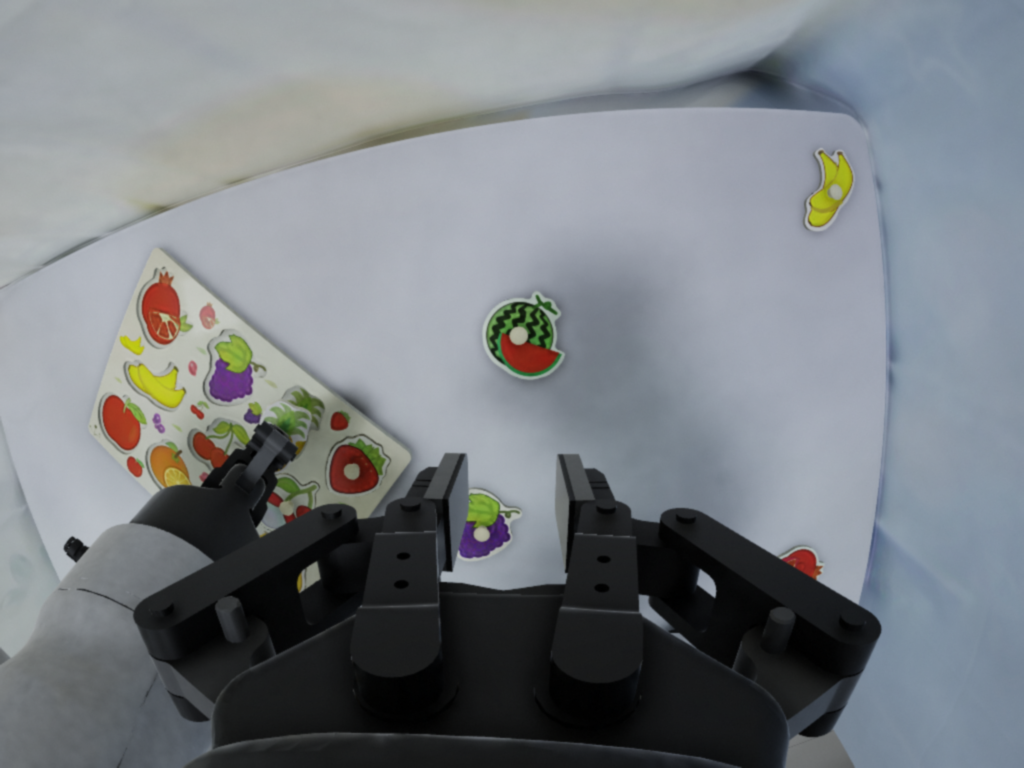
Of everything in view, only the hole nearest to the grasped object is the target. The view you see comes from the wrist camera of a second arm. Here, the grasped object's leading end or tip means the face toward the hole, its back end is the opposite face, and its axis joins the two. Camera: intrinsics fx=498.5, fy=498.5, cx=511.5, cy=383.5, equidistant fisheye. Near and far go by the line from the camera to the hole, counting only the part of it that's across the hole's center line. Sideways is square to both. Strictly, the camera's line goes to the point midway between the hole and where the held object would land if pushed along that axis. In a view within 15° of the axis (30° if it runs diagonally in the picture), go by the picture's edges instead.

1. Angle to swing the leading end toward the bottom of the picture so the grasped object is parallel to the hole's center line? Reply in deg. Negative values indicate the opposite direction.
22
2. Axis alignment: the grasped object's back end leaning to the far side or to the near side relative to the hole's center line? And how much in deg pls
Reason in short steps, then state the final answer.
Leading end at (278, 438)
10 mm back along its center line: (276, 445)
If it were straight, that would be at (272, 442)
The difference has a component of 1.2 px to the near side
At about 1.08 px/mm, that's 1.2 / 1.08 = 1.1 mm
Its back end leans asin(1.1 / 10) = 6° that way, so its leading end points to the far side
Final answer: 6° to the near side
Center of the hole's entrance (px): (292, 425)
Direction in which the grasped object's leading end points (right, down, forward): [-0.28, -0.45, 0.85]
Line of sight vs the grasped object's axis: 34°
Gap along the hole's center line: 29.4 mm
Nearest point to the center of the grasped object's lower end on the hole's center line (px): (276, 436)
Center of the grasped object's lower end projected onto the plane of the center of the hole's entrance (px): (294, 426)
